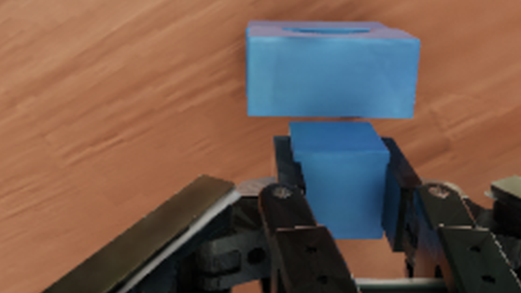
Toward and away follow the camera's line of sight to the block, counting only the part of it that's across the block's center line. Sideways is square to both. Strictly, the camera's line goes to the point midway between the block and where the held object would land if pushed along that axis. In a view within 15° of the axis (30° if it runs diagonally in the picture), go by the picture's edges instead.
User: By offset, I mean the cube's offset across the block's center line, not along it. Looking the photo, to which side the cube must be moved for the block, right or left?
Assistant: Right

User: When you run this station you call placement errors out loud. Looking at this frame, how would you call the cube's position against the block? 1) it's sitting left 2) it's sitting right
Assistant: 1

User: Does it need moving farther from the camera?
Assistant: No.
